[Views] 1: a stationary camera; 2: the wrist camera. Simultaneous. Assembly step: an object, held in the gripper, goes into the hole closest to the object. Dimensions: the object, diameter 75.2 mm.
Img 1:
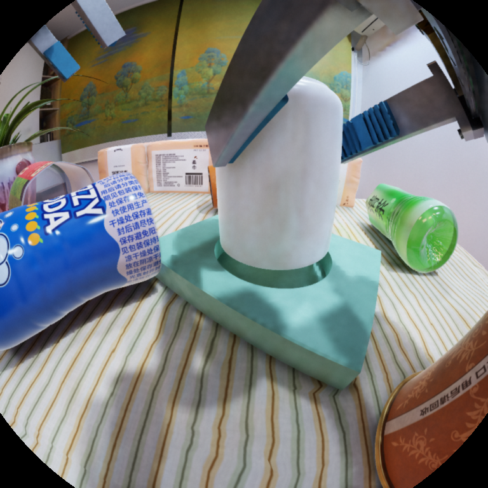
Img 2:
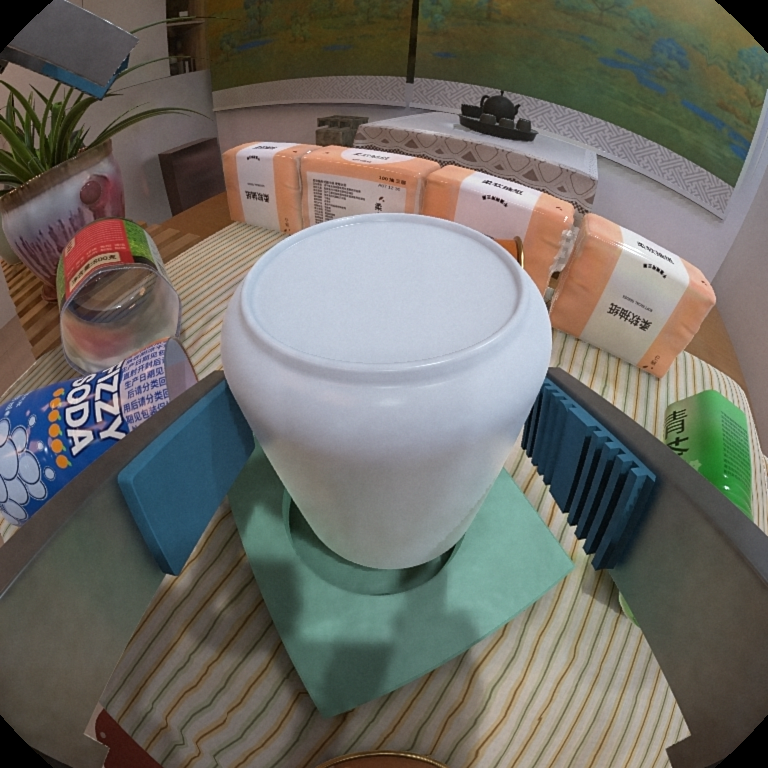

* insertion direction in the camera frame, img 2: [-0.05, 0.64, 0.77]
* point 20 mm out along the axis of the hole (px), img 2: [378, 482]
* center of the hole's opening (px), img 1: [274, 249]
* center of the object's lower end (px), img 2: [390, 480]
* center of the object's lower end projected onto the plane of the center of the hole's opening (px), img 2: [389, 483]
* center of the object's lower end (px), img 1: [275, 237]
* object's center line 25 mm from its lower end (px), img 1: [276, 203]
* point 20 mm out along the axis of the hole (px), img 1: [278, 221]
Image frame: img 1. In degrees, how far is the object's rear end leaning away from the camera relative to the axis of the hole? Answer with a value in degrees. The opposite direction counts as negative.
-2
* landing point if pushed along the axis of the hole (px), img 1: [274, 242]
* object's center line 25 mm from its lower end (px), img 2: [389, 450]
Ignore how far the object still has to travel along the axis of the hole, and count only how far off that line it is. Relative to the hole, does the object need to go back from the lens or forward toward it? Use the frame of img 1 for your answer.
Forward toward the lens, 10.1 mm.
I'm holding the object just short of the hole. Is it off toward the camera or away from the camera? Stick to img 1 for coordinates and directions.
It's off away from the camera.
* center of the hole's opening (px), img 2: [376, 502]
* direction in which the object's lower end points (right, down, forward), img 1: [0.02, 0.87, 0.50]
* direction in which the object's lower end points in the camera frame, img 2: [0.03, 0.65, 0.76]
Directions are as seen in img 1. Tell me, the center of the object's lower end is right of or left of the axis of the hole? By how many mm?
0.7 mm left
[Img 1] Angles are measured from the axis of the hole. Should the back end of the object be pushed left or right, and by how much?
Right, 4°
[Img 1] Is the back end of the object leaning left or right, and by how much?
Left, 4°
